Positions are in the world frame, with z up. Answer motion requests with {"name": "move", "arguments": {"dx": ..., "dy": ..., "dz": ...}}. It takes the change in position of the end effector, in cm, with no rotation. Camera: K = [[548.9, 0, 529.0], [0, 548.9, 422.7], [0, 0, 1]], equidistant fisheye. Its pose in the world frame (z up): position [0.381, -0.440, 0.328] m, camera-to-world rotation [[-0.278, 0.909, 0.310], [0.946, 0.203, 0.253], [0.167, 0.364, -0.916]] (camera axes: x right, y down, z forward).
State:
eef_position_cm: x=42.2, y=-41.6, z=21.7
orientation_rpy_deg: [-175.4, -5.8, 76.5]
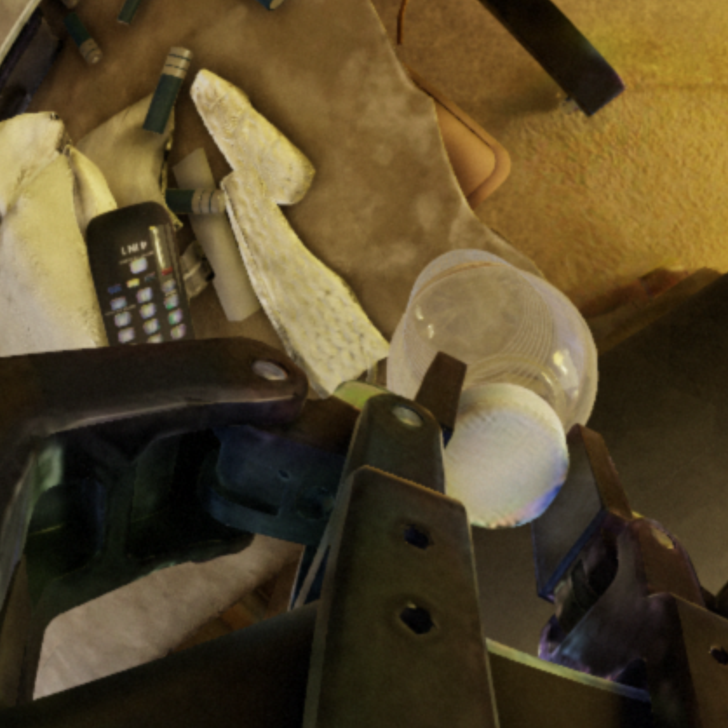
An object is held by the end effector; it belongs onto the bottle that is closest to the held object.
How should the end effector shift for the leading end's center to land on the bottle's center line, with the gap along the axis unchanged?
{"name": "move", "arguments": {"dx": -0.1, "dy": 0.5, "dz": 0.0}}
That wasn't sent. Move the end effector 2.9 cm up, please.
{"name": "move", "arguments": {"dx": 0.0, "dy": 0.0, "dz": 2.9}}
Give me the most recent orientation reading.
[-175.4, -5.8, 76.5]
